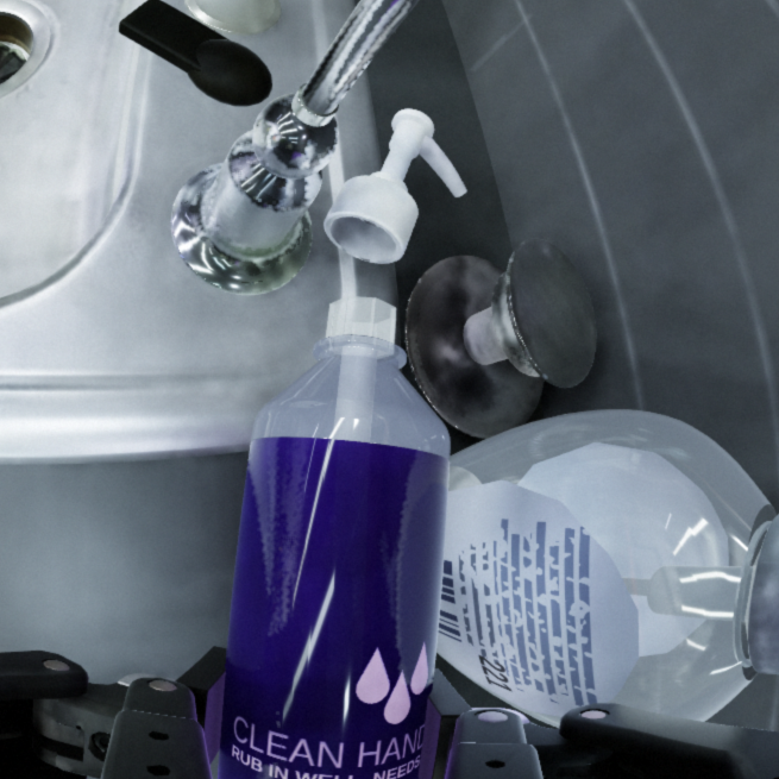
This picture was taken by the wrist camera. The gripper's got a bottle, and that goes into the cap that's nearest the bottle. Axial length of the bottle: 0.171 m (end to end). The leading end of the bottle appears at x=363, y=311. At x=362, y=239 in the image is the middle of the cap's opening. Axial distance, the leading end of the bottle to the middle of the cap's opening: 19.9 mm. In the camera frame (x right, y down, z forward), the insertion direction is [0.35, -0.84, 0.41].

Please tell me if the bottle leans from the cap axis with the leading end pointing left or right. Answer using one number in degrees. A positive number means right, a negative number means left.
-15
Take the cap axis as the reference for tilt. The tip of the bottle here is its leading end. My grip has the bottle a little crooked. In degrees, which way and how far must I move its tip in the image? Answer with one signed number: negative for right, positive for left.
-15°
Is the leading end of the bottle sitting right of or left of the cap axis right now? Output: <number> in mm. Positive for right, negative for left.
7.9
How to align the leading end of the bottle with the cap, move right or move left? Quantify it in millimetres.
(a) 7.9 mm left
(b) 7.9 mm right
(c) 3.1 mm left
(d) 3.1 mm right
a
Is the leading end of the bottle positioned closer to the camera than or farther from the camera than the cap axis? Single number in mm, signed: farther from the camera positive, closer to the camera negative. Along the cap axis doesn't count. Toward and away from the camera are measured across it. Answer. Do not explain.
0.5
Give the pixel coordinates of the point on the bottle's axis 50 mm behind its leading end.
x=344, y=504
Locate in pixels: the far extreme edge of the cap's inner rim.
x=356, y=256
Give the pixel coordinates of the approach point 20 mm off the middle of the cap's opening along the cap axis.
x=336, y=299
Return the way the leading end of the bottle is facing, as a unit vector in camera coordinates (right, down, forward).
[0.09, -0.90, 0.43]
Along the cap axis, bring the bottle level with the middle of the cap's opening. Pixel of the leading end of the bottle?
x=388, y=251
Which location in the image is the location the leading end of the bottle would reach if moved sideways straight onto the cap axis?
x=336, y=299
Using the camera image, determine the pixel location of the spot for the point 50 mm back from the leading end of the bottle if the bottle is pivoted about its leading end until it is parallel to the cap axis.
x=289, y=490
